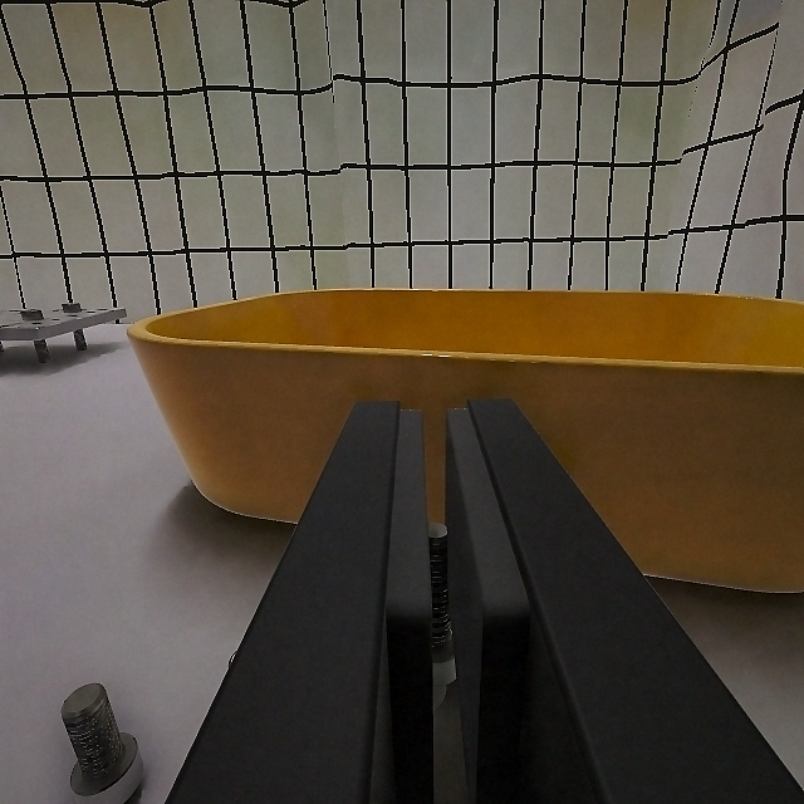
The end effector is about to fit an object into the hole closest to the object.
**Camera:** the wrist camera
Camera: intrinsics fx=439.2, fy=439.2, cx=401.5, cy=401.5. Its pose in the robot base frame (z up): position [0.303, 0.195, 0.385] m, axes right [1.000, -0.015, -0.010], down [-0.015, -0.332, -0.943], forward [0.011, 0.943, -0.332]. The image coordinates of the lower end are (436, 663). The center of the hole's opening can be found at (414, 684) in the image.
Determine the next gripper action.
Move the object 3.6 mm left and 2.9 mm to the near side. Then push it straight in.

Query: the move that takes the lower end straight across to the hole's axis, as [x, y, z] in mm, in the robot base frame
[-3.8, -2.6, 0.0]

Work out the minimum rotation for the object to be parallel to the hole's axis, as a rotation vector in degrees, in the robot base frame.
[0, 1, 0]

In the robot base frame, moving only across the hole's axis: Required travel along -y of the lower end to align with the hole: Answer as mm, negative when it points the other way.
2.6

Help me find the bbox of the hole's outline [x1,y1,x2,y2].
[382, 656, 446, 716]

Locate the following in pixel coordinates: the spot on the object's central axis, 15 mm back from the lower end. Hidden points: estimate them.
(436, 590)

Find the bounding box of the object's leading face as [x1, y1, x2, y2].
[410, 642, 462, 688]

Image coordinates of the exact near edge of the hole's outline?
(413, 716)

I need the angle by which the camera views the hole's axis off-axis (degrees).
38

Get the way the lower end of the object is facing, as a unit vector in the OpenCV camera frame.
[0.03, 0.95, 0.32]

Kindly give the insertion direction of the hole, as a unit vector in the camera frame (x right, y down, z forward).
[0.01, 0.94, 0.33]

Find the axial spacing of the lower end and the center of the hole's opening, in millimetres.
1.2

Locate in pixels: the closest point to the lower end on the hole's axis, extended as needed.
(414, 678)

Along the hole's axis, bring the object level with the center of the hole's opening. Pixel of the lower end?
(436, 669)
